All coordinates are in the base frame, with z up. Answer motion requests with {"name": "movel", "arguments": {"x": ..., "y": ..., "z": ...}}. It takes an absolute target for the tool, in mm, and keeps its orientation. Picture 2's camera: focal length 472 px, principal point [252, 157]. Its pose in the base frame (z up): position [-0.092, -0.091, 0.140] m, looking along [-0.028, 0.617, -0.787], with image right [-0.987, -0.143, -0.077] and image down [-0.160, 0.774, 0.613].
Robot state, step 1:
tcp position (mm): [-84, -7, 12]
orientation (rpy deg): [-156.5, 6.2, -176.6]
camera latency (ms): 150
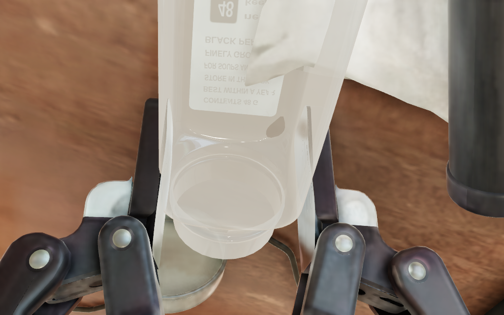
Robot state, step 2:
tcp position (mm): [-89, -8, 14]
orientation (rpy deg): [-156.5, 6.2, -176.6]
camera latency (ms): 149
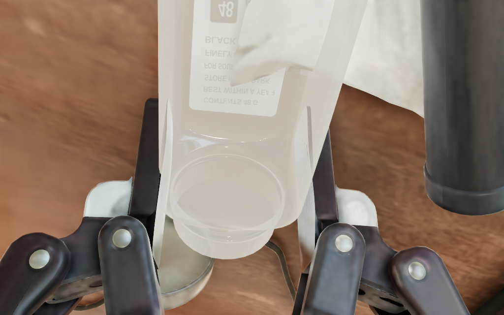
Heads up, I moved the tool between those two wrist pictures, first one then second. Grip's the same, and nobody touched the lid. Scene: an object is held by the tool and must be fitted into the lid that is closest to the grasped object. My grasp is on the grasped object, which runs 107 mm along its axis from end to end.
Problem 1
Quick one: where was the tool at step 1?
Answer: [-84, -7, 12]
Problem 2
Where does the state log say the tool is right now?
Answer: [-89, -8, 14]
